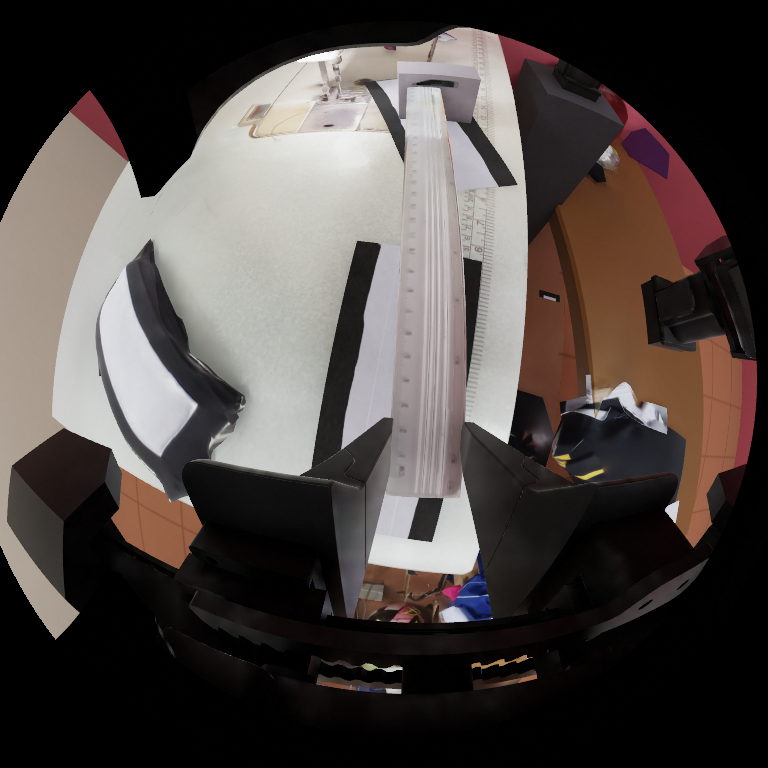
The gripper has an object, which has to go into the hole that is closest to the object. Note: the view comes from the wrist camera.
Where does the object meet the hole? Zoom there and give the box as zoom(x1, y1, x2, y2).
zoom(370, 50, 480, 160)
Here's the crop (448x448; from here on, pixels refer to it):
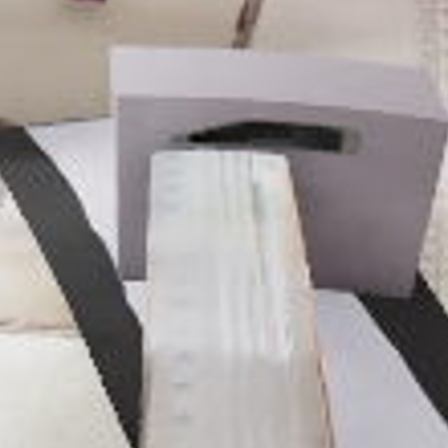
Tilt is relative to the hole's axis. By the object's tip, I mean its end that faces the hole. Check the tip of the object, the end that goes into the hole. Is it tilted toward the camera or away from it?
Away from it
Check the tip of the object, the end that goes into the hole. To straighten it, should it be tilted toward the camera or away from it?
Toward the camera
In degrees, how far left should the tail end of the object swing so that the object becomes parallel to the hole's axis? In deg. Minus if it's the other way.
-1
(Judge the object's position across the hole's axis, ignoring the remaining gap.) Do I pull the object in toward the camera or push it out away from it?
Pull it in toward the camera, 3 mm.
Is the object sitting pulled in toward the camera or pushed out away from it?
Pushed out away from the camera, 3 mm.
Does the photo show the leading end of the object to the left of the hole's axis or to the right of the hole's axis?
left
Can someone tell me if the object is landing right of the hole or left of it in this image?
It's landing left of it.
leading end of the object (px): (218, 153)
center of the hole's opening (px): (266, 134)
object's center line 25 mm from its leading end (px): (222, 193)
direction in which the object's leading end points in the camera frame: [0.06, -0.99, 0.15]
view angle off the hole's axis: 28°
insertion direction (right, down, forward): [0.01, -1.00, 0.04]
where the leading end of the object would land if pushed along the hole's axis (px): (218, 149)
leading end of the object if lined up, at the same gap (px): (267, 138)
